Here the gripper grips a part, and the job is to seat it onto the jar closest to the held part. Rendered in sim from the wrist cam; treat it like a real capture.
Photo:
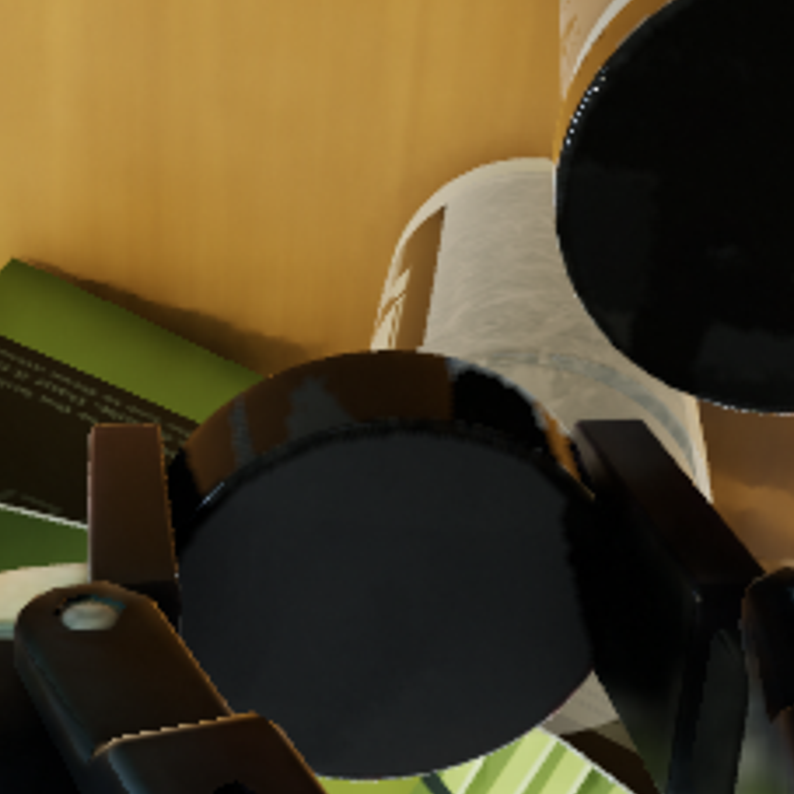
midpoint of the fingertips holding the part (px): (358, 504)
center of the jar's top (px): (521, 519)

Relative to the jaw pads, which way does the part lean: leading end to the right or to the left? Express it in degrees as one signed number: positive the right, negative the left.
1
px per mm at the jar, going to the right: 8.9
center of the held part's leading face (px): (369, 536)
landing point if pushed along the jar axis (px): (389, 430)
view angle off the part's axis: 39°
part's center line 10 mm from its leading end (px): (383, 600)
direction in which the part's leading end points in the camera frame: [-0.02, -0.54, 0.84]

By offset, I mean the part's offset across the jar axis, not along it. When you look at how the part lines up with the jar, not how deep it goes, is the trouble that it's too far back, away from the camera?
No

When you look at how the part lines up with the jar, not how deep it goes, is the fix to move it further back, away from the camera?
Yes
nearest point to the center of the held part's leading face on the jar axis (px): (518, 635)

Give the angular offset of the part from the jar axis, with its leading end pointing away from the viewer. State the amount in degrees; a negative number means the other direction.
-7

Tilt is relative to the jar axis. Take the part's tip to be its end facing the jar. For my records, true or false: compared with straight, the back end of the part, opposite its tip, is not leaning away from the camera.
False
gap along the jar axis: 24.0 mm

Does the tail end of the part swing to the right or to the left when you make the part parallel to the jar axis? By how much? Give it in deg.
left, 13°

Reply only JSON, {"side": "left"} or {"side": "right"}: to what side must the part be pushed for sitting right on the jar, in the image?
{"side": "right"}

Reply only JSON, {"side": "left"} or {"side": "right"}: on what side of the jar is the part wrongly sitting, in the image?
{"side": "left"}
